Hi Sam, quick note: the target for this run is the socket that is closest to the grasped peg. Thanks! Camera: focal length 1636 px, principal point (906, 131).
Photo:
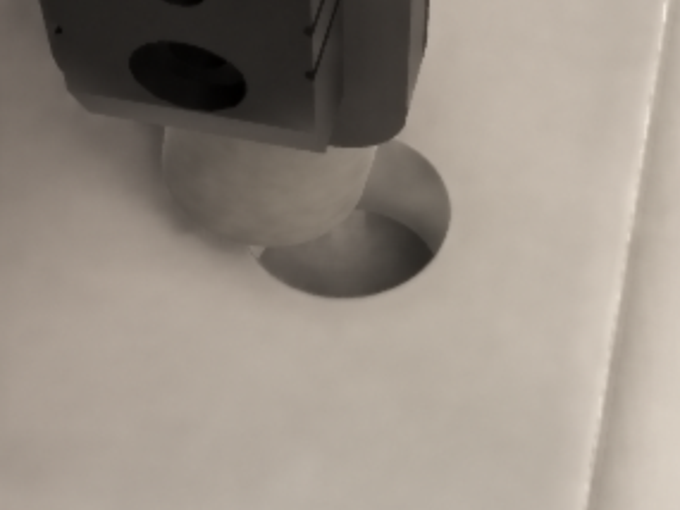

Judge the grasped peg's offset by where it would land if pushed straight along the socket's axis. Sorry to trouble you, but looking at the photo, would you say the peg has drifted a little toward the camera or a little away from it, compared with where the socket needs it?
away
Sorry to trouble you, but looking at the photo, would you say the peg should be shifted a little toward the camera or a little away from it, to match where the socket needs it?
toward
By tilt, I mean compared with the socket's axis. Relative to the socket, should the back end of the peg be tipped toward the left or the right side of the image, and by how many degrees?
Toward the left side, 9 degrees
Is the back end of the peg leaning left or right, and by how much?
Right, 9°
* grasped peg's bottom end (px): (266, 166)
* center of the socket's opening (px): (347, 209)
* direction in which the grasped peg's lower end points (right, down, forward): [-0.41, 0.54, 0.74]
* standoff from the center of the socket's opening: 2 mm
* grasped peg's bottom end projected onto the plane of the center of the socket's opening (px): (267, 179)
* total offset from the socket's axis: 7 mm
